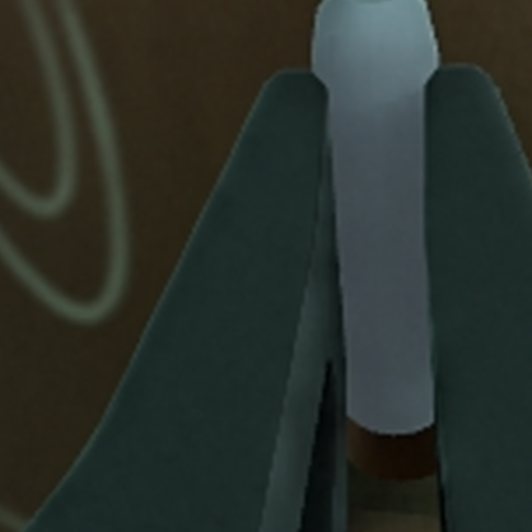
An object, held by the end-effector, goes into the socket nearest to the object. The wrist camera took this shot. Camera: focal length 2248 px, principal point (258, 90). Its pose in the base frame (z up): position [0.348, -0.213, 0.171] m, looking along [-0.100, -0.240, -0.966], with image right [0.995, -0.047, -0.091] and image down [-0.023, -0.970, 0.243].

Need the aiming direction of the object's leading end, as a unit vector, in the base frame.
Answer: [0.01, -0.95, -0.31]
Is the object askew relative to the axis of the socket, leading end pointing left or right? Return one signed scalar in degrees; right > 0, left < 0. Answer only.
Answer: 0
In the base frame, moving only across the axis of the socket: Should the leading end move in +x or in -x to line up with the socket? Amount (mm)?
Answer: +x, 0.2 mm
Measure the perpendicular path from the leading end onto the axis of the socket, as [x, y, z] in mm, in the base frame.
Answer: [0.2, -0.1, 0.2]
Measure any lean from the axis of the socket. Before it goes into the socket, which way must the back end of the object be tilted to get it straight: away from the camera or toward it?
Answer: The back end must be tilted 7° toward the camera.
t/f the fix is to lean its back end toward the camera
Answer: true
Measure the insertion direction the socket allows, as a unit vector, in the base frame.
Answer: [0.00, -0.90, -0.43]
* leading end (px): (396, 402)
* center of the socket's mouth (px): (402, 432)
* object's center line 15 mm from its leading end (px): (383, 192)
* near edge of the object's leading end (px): (399, 440)
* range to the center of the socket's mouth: 13.5 cm
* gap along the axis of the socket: 2.4 mm
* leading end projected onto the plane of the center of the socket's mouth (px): (398, 430)
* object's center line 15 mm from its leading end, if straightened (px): (385, 214)
